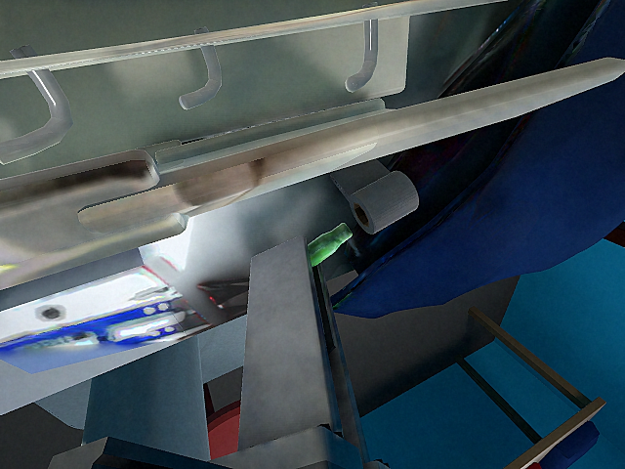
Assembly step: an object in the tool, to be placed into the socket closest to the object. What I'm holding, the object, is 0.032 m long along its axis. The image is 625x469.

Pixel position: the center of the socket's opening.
(361, 214)

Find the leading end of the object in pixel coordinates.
(348, 228)

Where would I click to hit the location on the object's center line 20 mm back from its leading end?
(316, 251)

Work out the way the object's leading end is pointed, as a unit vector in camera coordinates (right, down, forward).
[0.81, -0.59, -0.02]

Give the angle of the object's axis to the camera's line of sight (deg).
85°

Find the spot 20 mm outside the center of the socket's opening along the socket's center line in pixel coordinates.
(325, 234)

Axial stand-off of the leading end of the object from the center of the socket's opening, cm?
0.64 cm

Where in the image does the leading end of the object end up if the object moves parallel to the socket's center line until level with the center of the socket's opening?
(359, 222)

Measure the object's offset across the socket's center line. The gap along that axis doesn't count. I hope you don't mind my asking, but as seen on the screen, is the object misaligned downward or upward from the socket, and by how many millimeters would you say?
Downward, 2.8 mm

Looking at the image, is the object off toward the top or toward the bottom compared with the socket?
It's off toward the bottom of the image.

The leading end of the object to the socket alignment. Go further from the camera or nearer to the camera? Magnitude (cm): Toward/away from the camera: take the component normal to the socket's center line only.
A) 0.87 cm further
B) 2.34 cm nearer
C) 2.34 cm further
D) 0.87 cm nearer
D

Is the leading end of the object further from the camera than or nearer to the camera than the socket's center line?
Further

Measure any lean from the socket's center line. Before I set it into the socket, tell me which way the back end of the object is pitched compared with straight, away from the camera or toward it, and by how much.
Away from the camera by 10°

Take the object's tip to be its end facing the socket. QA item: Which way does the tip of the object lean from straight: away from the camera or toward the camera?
The tip leans 10° toward the camera.

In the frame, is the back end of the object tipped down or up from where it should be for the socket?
down

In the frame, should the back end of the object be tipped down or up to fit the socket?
up
